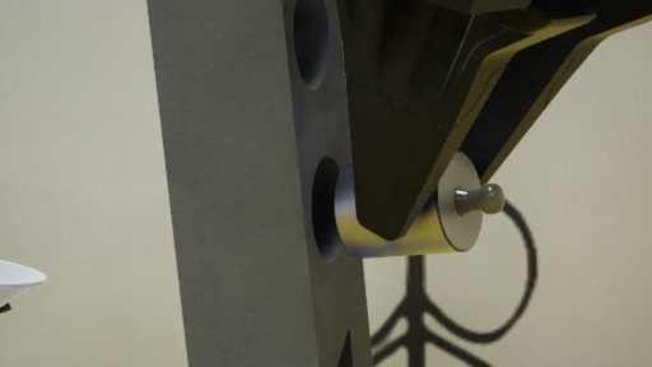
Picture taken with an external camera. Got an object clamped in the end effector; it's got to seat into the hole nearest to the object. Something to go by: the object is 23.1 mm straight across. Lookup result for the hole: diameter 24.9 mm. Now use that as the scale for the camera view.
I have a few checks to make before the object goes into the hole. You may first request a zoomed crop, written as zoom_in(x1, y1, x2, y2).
zoom_in(230, 37, 560, 367)
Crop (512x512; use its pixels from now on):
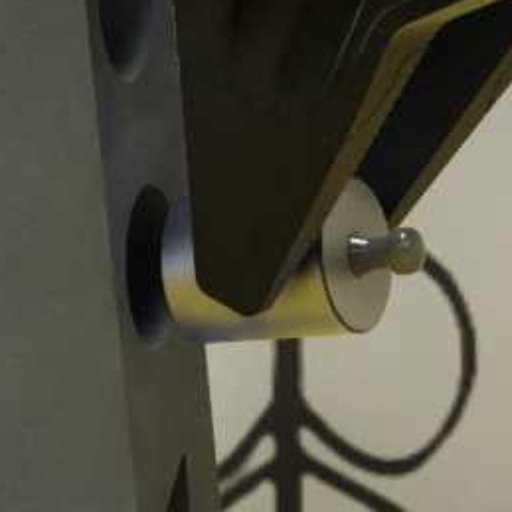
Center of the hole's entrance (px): (152, 266)
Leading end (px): (198, 267)
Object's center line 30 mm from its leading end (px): (376, 253)
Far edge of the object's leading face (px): (235, 265)
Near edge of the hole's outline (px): (125, 267)
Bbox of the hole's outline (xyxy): [125, 184, 178, 348]
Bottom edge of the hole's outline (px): (154, 349)
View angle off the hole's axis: 71°
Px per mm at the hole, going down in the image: 6.6
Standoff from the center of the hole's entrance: 7.7 mm
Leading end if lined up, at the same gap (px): (201, 265)
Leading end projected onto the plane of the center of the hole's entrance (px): (149, 268)
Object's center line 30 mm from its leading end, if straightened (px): (391, 263)
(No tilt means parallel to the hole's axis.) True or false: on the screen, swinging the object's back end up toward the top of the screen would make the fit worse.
True
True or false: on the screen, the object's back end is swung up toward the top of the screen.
True
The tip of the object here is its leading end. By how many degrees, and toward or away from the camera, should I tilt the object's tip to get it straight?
11 degrees, toward the camera.
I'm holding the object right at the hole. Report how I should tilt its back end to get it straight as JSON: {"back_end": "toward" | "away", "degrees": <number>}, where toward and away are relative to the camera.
{"back_end": "away", "degrees": 11}
